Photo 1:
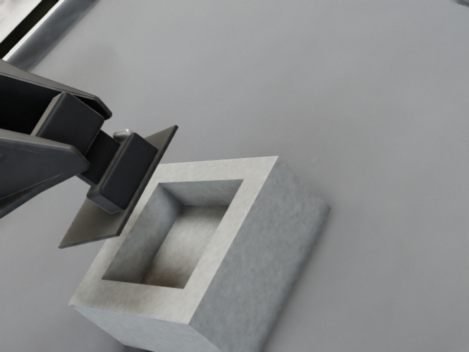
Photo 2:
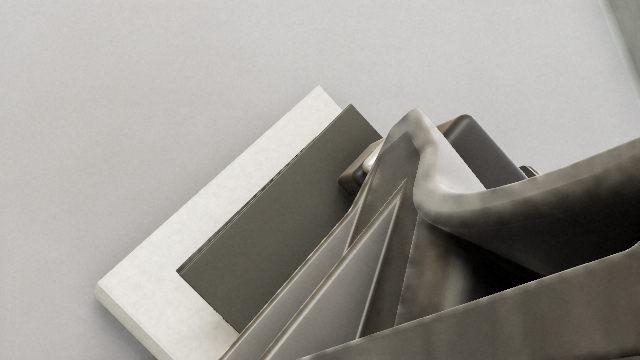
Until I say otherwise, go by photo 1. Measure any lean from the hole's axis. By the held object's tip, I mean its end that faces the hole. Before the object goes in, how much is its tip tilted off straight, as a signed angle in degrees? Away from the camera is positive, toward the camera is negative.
-8°
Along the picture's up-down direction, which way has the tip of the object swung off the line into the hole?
Upward
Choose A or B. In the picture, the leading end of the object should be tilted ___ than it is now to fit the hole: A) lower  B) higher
A
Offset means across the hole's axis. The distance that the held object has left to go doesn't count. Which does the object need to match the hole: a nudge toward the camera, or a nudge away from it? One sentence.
It needs a nudge toward the camera.
